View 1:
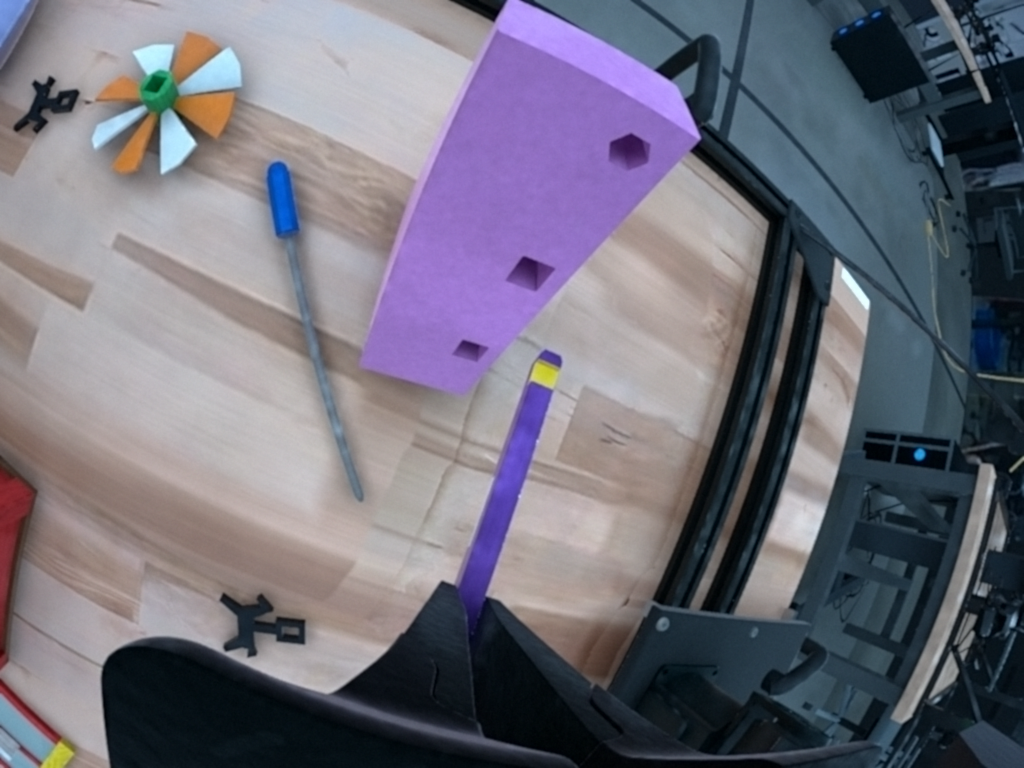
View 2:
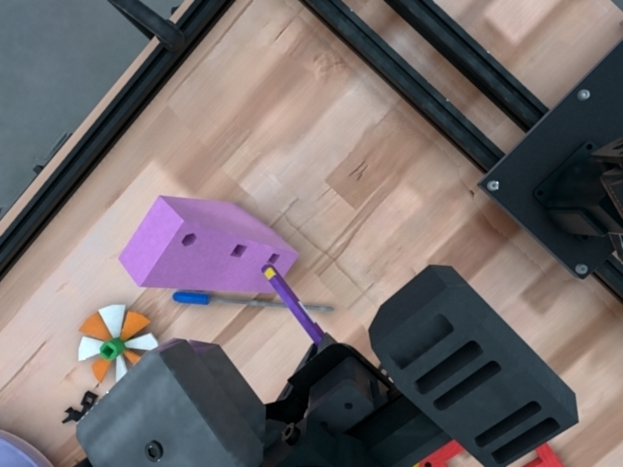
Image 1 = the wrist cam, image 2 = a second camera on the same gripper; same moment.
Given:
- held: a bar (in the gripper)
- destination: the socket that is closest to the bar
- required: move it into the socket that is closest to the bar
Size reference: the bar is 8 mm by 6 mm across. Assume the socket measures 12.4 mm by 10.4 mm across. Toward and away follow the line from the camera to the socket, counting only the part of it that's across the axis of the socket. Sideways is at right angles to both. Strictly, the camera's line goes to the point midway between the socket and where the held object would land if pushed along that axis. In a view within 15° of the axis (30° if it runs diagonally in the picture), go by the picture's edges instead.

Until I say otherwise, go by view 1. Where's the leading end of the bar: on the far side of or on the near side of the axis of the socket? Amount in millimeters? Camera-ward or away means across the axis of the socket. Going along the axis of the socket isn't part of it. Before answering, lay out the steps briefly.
View 1: leading end at (549, 357), socket at (529, 274)
View 2: leading end at (265, 266), socket at (238, 250)
Let g be the gap along the axis, d the offset away from view 1's camera, and s the offset to the right in view 1
s ≈ 6.4 mm
In view 1 it looks 20.4 mm out along the axis: 0.74 g + 0.67 d - 0.02 s = 20.4
In view 2 it looks -5.2 mm across the axis (down is positive): -0.71 d - 0.71 s = -5.2
Solving: g = 26.9 mm, d = 0.9 mm
Answer: 0.9 mm to the far side
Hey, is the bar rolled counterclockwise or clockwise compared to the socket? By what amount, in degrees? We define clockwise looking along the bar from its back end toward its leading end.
9° counterclockwise
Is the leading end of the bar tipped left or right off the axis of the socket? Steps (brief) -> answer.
Leading end at (549, 357)
50 mm back along its center line: (483, 549)
If it were straight, that would be at (537, 559)
The difference has a component of 55.0 px left
At about 4.68 px/mm, that's 55.0 / 4.68 = 11.8 mm
Its back end leans asin(11.8 / 50) = 14° that way, so its leading end points right
Answer: right
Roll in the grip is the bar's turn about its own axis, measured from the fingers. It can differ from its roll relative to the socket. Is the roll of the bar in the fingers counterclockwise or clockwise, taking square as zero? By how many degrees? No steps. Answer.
6° counterclockwise
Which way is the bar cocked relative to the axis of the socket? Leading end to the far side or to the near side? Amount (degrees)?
1° to the near side
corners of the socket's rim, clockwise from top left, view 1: (523, 255), (556, 268), (535, 292), (504, 280)
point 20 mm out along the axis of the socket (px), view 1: (525, 331)
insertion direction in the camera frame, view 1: [0.08, -0.88, 0.47]
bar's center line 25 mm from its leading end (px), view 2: (287, 294)
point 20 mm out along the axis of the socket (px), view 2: (256, 267)
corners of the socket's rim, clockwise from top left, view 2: (237, 243), (247, 246), (240, 257), (229, 255)
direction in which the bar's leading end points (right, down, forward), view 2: [-0.61, -0.73, 0.31]
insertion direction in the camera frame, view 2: [-0.70, -0.56, 0.45]
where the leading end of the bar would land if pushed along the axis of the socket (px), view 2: (242, 243)
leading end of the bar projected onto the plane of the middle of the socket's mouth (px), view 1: (552, 277)
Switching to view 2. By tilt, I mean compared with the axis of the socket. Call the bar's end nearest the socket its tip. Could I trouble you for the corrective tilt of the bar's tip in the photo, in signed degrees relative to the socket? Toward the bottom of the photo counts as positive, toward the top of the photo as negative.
+9°
